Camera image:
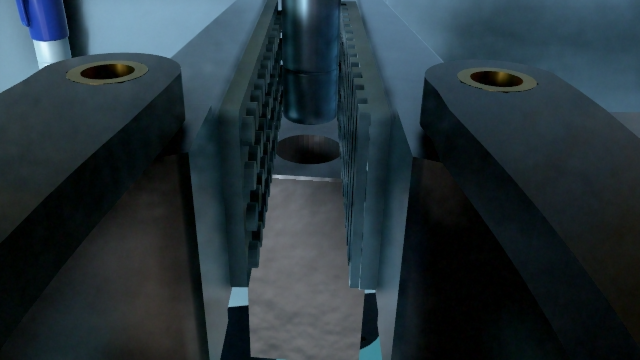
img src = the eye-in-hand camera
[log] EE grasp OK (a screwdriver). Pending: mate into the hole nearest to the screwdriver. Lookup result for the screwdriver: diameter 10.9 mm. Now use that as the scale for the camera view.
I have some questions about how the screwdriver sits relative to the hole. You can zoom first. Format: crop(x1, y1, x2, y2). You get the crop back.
crop(180, 0, 390, 210)
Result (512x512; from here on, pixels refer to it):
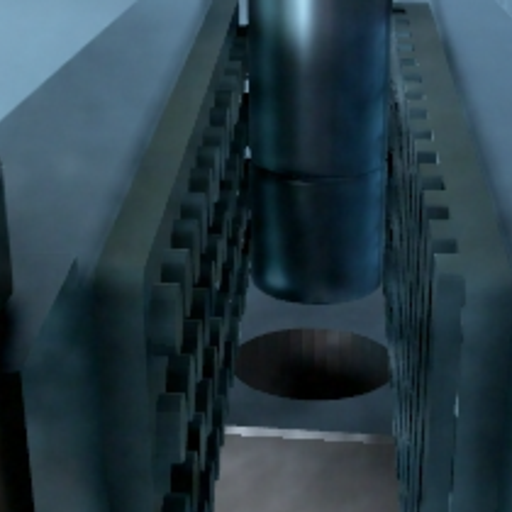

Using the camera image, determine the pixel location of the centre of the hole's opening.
x=313, y=362

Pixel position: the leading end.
x=317, y=280

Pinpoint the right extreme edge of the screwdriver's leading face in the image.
x=382, y=280

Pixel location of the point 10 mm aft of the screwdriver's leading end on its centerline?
x=318, y=162

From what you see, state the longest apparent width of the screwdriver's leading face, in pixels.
131 px

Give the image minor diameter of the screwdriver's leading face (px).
50 px

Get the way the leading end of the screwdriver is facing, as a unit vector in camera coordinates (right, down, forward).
[-0.02, 0.87, 0.49]

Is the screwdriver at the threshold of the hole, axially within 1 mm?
no

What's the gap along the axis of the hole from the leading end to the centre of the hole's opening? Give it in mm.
6.0 mm

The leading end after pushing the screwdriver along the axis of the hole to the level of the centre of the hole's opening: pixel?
x=315, y=346

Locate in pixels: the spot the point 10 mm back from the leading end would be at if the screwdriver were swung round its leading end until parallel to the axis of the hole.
x=319, y=162

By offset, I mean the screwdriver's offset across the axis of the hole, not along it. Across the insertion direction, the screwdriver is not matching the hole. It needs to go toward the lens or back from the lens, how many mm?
Toward the lens, 3.2 mm.

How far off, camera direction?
3.2 mm too far from the camera.
